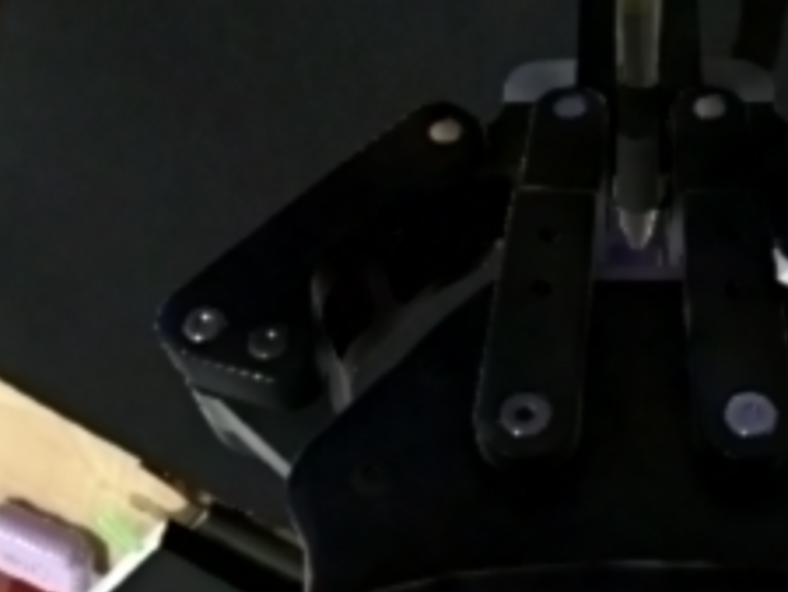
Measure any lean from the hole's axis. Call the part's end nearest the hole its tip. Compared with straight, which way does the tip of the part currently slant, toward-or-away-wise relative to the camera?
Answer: Away from the camera

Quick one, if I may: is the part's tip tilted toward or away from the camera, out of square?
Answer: Away

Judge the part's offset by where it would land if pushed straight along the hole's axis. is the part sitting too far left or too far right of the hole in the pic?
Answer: too far right

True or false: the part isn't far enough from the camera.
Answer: False

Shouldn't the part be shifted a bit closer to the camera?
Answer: Yes
